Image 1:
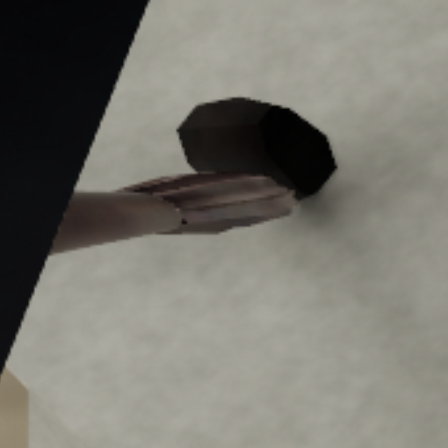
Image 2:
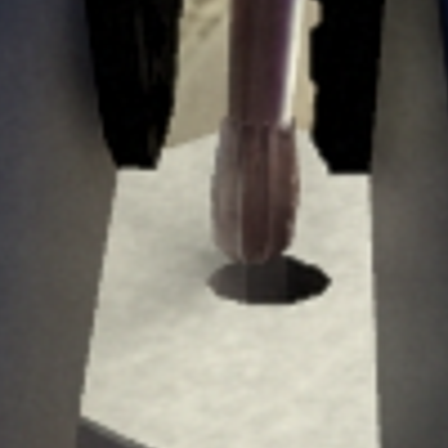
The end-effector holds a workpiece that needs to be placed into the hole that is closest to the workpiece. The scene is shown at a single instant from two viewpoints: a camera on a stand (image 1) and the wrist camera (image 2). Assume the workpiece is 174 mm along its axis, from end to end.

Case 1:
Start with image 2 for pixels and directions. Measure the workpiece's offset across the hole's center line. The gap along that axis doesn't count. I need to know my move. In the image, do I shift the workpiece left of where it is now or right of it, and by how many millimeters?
Right of it, 1.5 mm

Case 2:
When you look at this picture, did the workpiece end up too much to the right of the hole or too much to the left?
left

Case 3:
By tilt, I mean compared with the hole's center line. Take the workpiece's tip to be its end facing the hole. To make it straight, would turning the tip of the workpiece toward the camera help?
No

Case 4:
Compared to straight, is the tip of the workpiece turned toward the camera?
Yes

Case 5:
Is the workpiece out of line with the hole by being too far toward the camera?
No
